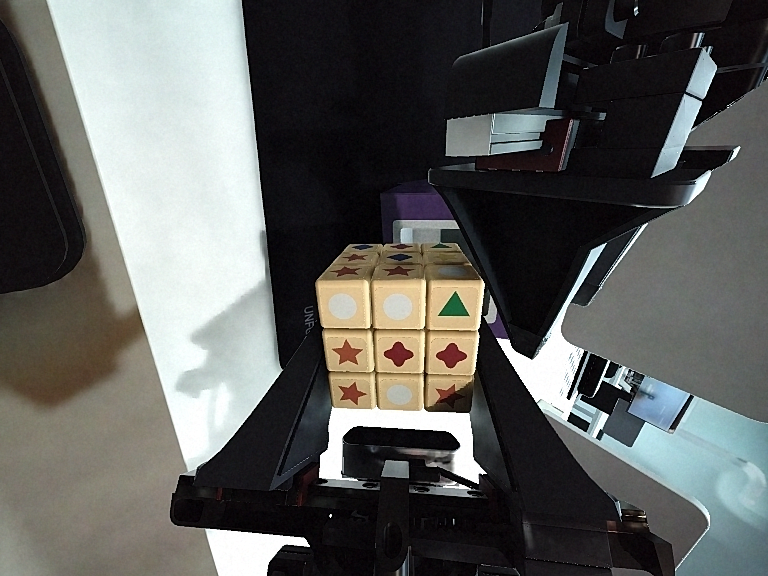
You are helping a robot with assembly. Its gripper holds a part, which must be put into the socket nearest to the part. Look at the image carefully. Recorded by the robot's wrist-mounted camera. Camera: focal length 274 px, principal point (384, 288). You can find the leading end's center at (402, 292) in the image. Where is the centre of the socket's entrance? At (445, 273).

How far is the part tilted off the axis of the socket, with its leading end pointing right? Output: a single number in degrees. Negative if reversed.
-11
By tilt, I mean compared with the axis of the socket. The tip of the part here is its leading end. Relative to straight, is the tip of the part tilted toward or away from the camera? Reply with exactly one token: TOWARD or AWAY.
AWAY
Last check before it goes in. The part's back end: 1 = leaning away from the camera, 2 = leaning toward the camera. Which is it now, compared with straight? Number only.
2
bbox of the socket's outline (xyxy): [400, 227, 498, 316]
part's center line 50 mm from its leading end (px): (398, 342)
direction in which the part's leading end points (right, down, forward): [0.09, -0.38, 0.92]
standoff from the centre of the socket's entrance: 37.8 mm
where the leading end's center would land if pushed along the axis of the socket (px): (416, 268)
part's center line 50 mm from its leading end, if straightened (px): (371, 347)
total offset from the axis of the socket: 19.4 mm
